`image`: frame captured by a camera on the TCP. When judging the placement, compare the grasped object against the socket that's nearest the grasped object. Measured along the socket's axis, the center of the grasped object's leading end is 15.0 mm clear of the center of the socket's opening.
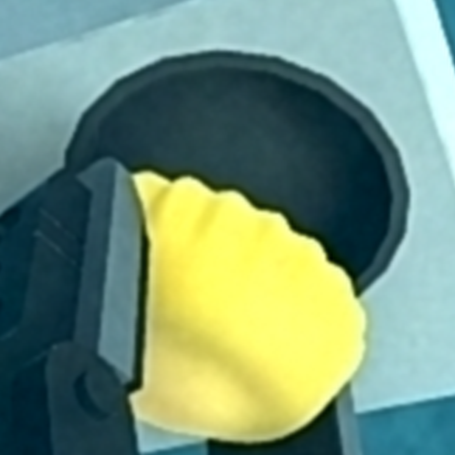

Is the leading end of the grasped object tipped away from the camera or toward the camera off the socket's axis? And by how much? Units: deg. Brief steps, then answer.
If it were straight, the grasped object would be seen about 41° from end-on
It's seen about 62° from end-on
Its tail end leans 62 - 41 = 21° away from the camera, so its leading end points toward the camera
So: Toward, 21°
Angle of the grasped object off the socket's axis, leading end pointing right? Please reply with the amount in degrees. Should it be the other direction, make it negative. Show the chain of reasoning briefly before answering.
Leading end at x=215, y=267
20 mm back along its center line: x=160, y=389
If it were straight, that would be at x=196, y=369
The difference has a component of 33.6 px left
At about 7.69 px/mm, that's 33.6 / 7.69 = 4.4 mm
Its tail end leans asin(4.4 / 20) = 13° that way, so its leading end points right
So: 13
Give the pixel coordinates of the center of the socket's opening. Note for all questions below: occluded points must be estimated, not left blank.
x=234, y=204
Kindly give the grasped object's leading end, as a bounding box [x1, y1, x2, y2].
[72, 166, 364, 353]
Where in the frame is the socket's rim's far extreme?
x=213, y=316
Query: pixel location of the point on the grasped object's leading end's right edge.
x=363, y=325
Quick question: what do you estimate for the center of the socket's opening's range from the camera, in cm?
16.7 cm
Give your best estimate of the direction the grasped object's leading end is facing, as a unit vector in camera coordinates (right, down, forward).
[0.35, -0.80, 0.49]
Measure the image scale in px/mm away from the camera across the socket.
5.2
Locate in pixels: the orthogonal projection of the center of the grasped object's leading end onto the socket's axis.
x=223, y=268
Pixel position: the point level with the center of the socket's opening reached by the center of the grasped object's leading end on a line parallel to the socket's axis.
x=227, y=203
